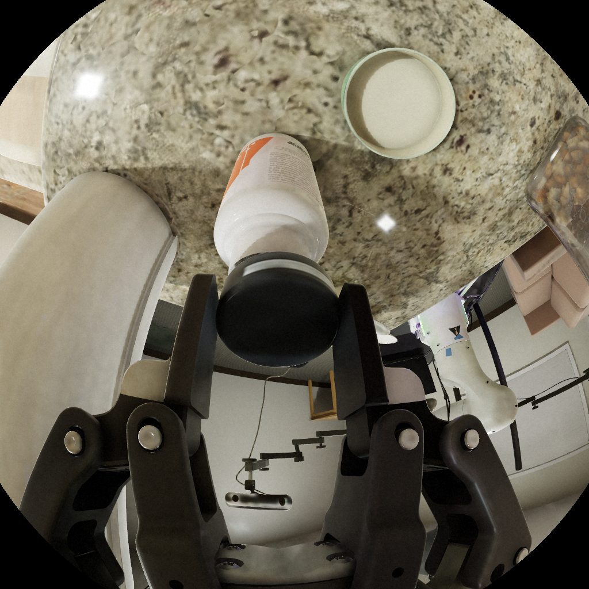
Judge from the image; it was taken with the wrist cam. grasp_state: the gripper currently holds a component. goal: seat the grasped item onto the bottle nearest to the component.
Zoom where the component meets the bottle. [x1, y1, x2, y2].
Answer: [190, 210, 360, 380]
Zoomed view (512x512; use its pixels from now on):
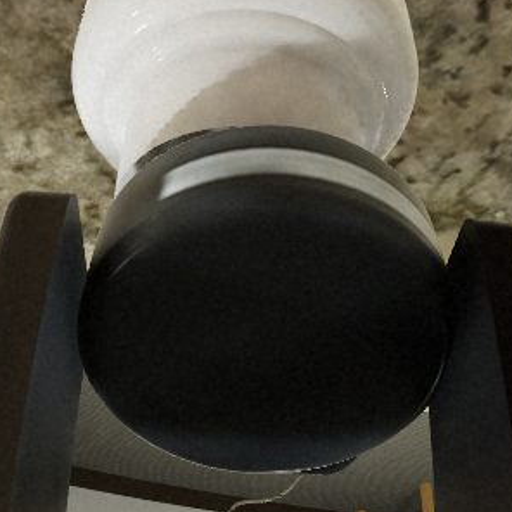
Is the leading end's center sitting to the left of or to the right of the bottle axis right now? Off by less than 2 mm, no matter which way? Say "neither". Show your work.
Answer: Leading end at [266, 278], bottle at [241, 219]
Gap along the axis ≈ 8.3 mm
Pushed straight on, it lands at [266, 222]
Its miss has a component of 24.3 px to the right
Scale that way ≈ 8.13 px/mm
Offset = 24.3 / 8.13 = 3.0 mm
Answer: right
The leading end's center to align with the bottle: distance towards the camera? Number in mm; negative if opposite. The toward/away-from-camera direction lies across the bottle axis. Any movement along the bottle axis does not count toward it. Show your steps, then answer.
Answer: Leading end at [266, 278], bottle at [241, 219]
Gap along the axis ≈ 8.3 mm
Pushed straight on, it lands at [266, 222]
Its miss has a component of 3.4 px further from the camera
Scale that way ≈ 5.04 px/mm
Offset = 3.4 / 5.04 = 0.7 mm
Answer: 0.7
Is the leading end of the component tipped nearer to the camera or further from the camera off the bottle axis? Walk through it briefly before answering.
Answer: If it were straight, the component would be seen about 56° from end-on
It's seen about 38° from end-on
Its rear end leans 56 - 38 = 18° nearer to the camera, so its leading end points further from the camera
Answer: further
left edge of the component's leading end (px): [96, 278]
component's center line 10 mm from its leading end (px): [268, 337]
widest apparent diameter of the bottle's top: 256 px
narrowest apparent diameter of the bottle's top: 162 px
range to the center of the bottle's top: 8.9 cm
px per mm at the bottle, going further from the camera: 5.1
